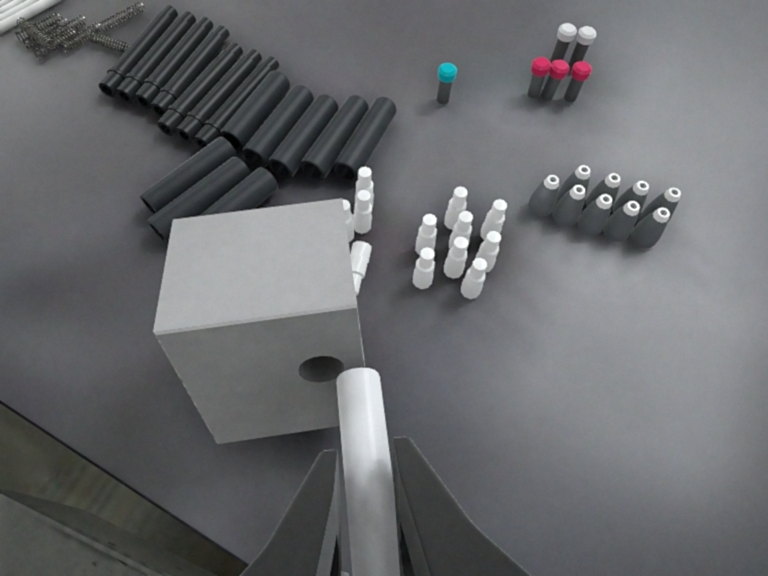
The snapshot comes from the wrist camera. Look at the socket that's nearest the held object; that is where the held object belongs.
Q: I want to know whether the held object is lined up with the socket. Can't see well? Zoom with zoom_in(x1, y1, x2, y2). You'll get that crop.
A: zoom_in(210, 306, 480, 576)
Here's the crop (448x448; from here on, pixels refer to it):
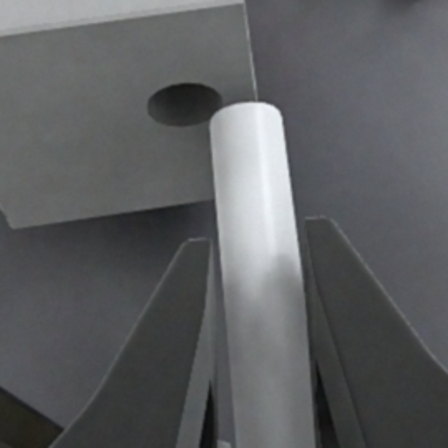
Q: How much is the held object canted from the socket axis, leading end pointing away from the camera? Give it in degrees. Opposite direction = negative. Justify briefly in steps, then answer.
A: Leading end at [245, 117]
30 mm back along its center line: [270, 356]
If it were straight, that would be at [274, 343]
The difference has a component of 16.8 px away from the camera
At about 3.36 px/mm, that's 16.8 / 3.36 = 5.0 mm
Its rear end leans asin(5.0 / 30) = 10° that way, so its leading end points towards the camera
Answer: -10
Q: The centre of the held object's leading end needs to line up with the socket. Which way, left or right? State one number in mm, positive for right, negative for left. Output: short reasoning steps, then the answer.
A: Leading end at [245, 117], socket at [184, 105]
Gap along the axis ≈ 2.9 mm
Pushed straight in, it lands at [243, 99]
Its miss has a component of 58.9 px right
Scale that way ≈ 7.51 px/mm
Offset = 58.9 / 7.51 = 7.8 mm
Answer: -7.8
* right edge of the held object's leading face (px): [281, 113]
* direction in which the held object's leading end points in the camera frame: [-0.12, -0.83, 0.54]
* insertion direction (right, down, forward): [-0.14, -0.73, 0.67]
